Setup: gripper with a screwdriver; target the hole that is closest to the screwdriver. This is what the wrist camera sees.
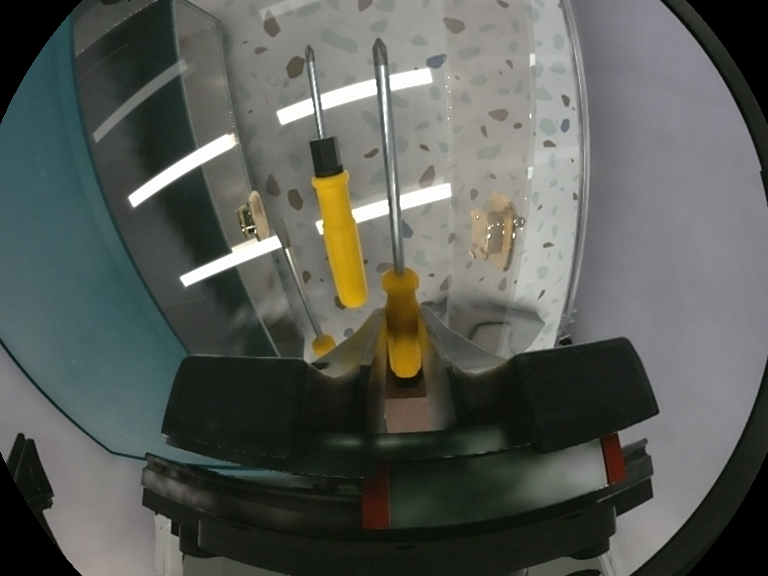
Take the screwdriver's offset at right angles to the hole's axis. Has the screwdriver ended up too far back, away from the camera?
Yes
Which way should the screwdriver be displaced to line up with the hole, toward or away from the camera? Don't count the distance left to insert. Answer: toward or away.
toward
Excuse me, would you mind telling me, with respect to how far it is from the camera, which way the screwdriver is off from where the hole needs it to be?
Too far from the camera
